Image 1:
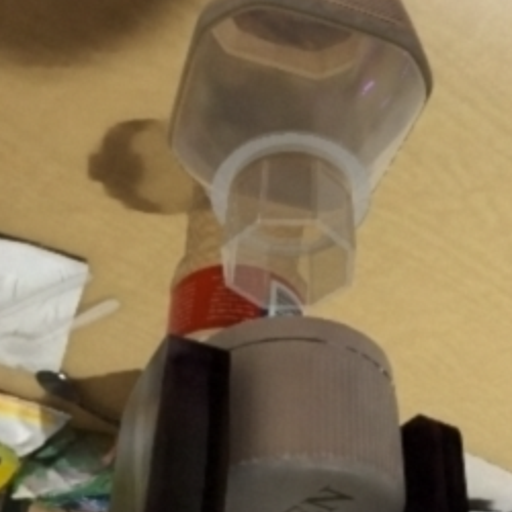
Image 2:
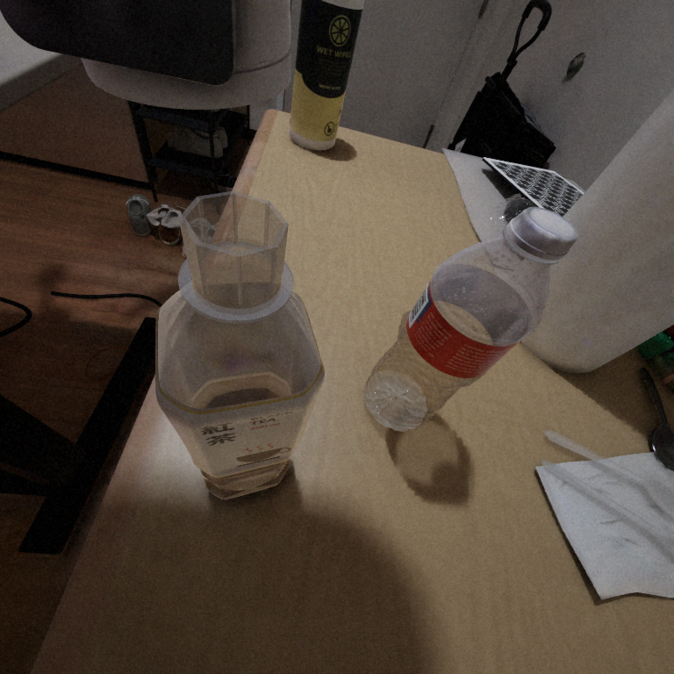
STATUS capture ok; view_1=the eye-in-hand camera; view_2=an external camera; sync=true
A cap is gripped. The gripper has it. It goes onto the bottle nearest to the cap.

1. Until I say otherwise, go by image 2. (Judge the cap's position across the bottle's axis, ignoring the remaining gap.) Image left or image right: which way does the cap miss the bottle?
Image left

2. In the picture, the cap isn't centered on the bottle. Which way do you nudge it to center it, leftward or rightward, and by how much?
Rightward, 5.4 mm

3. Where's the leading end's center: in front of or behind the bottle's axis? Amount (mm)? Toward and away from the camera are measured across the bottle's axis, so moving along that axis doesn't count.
In front, 1.9 mm

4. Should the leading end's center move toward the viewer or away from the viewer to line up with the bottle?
Away

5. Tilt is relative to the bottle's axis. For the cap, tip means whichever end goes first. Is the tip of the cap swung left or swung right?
It's swung right.

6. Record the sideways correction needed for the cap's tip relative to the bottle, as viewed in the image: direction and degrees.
Left, 6°
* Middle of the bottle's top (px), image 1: (289, 267)
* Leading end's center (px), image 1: (286, 389)
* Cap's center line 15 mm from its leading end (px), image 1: (289, 480)
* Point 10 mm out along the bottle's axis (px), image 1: (287, 309)
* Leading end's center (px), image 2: (196, 71)
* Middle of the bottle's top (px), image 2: (236, 220)
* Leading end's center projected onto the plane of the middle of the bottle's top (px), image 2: (213, 224)
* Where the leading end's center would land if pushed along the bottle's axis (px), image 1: (289, 245)
